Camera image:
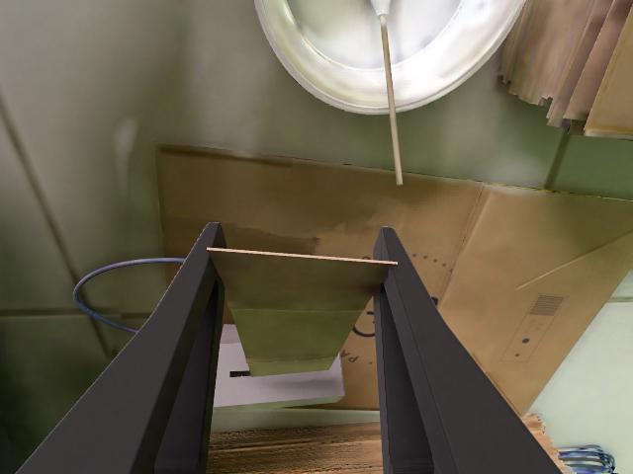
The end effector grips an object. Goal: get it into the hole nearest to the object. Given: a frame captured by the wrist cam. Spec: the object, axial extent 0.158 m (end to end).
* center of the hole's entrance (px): [268, 371]
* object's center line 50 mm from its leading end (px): [292, 353]
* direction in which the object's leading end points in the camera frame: [-0.07, 0.48, 0.88]
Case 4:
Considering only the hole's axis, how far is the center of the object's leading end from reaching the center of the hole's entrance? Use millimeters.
Hard to tell from nearly end-on: probably 0 to 20 mm. A side view would settle it.
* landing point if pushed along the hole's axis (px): [288, 378]
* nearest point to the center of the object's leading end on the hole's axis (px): [270, 365]
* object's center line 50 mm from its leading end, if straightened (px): [299, 352]
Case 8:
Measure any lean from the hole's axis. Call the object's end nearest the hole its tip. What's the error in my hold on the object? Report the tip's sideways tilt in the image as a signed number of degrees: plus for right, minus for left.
4°
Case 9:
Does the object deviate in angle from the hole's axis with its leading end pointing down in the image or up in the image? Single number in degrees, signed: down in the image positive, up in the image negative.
-1
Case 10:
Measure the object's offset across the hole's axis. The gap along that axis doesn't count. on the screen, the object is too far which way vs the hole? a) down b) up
a
